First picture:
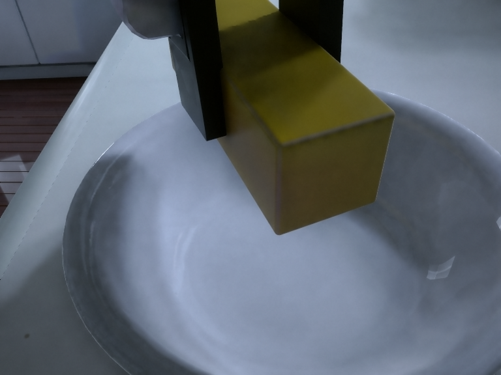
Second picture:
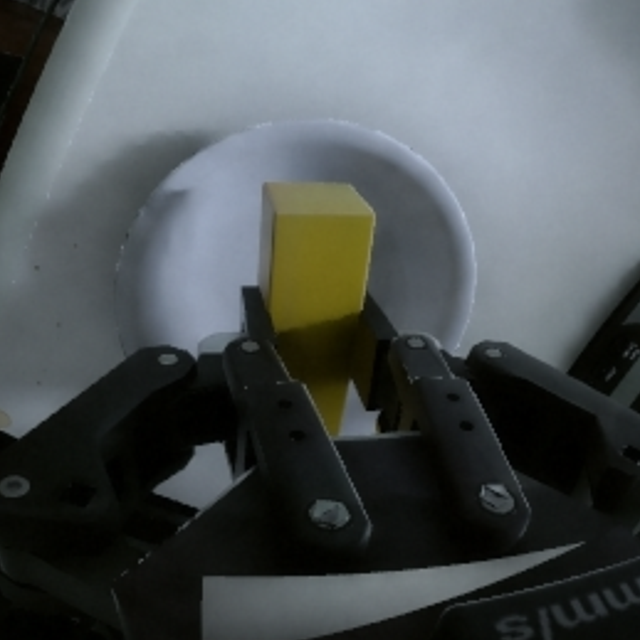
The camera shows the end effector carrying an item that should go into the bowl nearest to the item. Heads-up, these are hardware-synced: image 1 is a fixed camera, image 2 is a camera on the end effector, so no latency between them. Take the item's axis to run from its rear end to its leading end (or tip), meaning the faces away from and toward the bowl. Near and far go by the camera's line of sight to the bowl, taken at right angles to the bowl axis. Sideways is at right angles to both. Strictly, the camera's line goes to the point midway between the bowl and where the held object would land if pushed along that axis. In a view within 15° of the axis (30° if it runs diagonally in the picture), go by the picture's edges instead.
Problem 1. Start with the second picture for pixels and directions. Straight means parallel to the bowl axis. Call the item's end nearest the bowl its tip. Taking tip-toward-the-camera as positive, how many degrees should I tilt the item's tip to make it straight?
-3 degrees

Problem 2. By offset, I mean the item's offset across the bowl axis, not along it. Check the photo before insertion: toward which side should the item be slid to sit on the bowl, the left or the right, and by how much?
The right, 2.0 mm

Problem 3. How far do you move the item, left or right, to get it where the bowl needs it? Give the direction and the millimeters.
2.0 mm right

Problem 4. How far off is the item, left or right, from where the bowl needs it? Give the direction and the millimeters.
2.0 mm left

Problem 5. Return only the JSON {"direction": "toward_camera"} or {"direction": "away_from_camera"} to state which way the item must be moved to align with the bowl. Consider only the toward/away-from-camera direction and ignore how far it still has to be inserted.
{"direction": "away_from_camera"}

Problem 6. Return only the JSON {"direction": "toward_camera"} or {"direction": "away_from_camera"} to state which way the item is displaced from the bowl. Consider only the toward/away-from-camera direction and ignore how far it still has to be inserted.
{"direction": "toward_camera"}
